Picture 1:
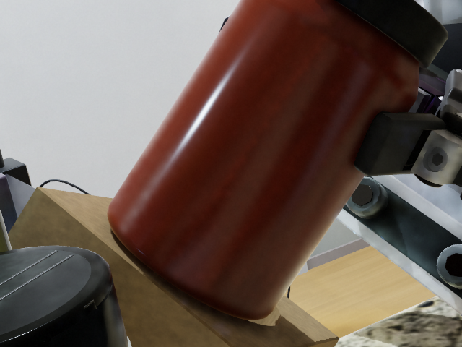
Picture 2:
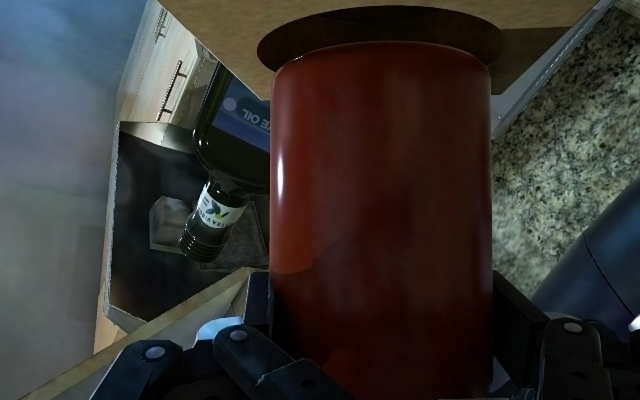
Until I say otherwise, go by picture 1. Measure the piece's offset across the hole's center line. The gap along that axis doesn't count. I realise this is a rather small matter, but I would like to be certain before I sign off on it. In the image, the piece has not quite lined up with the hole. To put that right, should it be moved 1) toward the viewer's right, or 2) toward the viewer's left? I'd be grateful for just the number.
1
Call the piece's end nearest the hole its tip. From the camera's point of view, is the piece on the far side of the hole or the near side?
The near side
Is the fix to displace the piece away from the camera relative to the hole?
Yes
